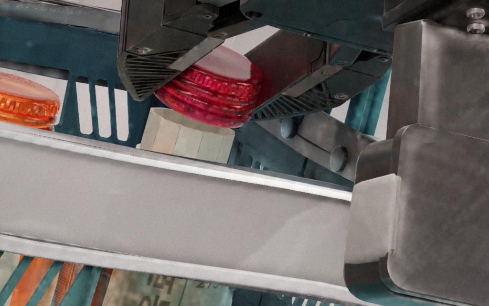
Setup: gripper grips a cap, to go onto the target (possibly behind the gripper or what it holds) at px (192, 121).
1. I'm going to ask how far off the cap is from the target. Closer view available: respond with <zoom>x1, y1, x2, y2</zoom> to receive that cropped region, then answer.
<zoom>110, 10, 280, 180</zoom>
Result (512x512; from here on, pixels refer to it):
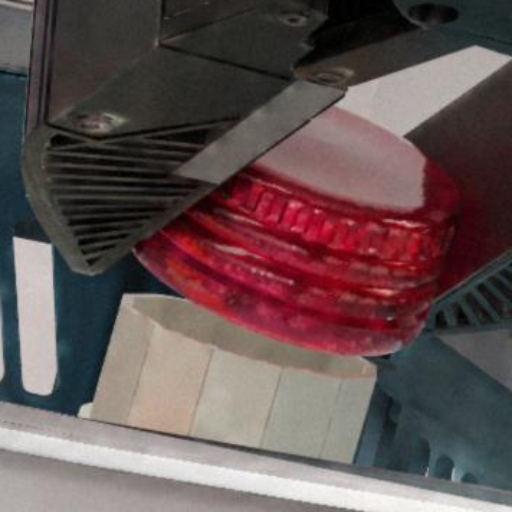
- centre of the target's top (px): [250, 334]
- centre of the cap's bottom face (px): [269, 284]
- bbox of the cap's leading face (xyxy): [121, 208, 415, 362]
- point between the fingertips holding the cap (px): [248, 207]
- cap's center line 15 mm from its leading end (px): [311, 176]
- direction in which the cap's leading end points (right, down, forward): [-0.35, 0.86, 0.37]
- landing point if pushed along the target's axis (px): [254, 336]
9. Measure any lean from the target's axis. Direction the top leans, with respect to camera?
Toward the camera.
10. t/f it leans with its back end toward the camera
true
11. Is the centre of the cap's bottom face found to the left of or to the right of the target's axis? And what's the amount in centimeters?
right, 0.05 cm
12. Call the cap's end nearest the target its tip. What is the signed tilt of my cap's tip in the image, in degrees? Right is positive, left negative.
-5°
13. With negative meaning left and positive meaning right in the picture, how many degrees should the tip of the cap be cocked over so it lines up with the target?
5°
